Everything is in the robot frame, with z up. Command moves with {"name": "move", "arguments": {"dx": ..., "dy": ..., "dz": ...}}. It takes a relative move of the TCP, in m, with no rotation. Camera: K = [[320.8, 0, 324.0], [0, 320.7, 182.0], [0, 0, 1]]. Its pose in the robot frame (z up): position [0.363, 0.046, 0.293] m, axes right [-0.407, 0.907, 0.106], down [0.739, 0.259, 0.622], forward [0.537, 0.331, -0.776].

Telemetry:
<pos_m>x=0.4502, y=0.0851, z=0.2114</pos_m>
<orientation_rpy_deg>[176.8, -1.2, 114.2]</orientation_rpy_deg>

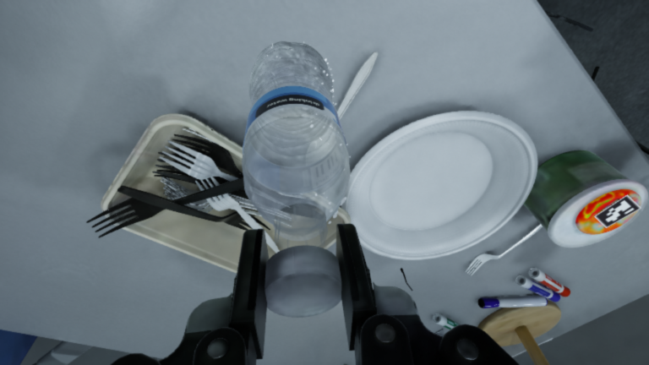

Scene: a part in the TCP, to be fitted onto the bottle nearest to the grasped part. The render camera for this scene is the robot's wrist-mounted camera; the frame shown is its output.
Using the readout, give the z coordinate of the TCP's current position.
0.2114
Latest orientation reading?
[176.8, -1.2, 114.2]
